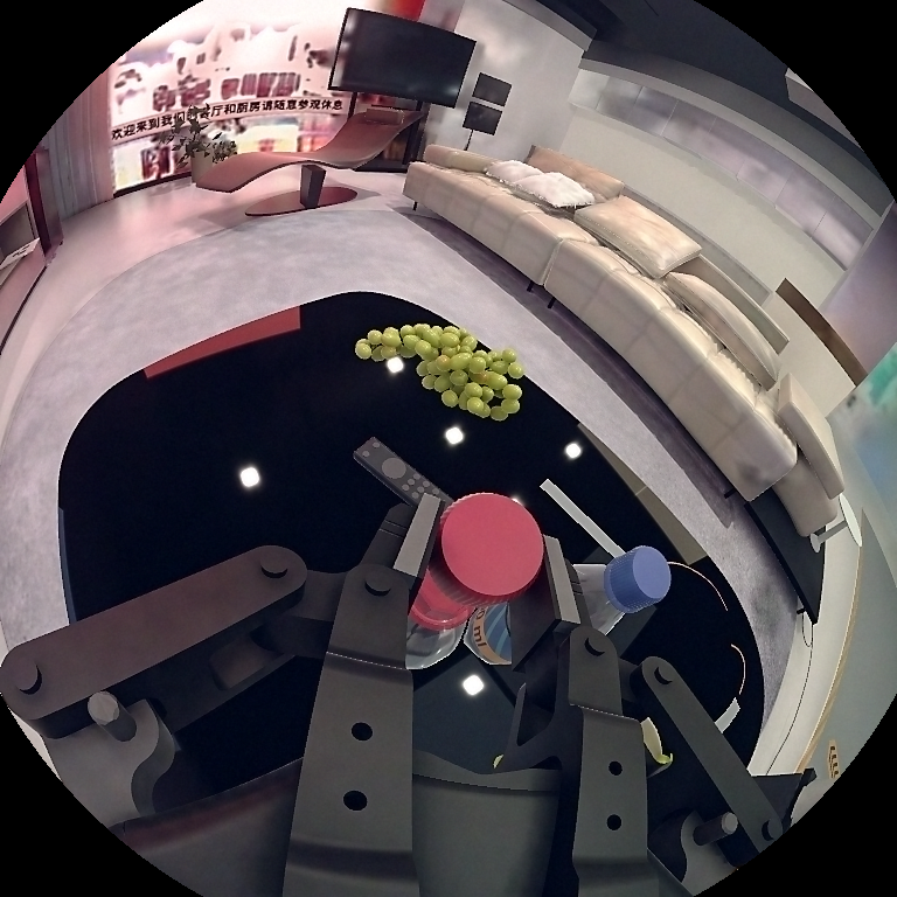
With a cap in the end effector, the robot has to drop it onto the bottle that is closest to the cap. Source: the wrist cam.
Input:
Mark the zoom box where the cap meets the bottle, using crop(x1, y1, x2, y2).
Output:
crop(360, 480, 540, 660)
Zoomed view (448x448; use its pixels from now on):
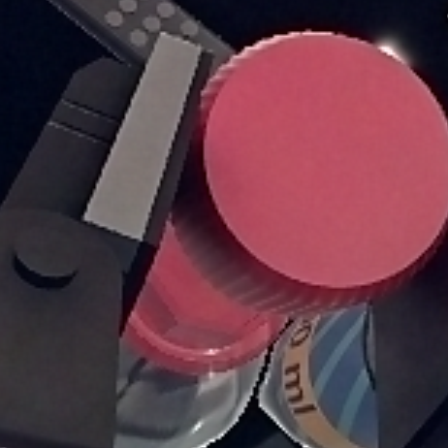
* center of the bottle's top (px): (225, 252)
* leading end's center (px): (293, 191)
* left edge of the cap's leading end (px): (165, 183)
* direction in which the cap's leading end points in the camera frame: [-0.19, 0.50, 0.84]
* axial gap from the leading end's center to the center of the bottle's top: 26 mm
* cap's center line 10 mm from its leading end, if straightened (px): (323, 163)
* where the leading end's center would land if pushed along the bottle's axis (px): (234, 247)
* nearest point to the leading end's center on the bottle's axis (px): (282, 198)
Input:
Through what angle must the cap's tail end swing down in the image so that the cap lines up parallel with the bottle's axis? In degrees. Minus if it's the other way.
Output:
-5
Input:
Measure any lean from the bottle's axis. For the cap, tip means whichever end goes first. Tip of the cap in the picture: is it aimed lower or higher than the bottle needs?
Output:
higher
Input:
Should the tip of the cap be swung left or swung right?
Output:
It should be swung left.
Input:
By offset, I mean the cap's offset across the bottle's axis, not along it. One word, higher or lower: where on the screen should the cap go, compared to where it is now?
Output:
lower
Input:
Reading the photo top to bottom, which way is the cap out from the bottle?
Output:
Toward the top
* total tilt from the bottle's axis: 6°
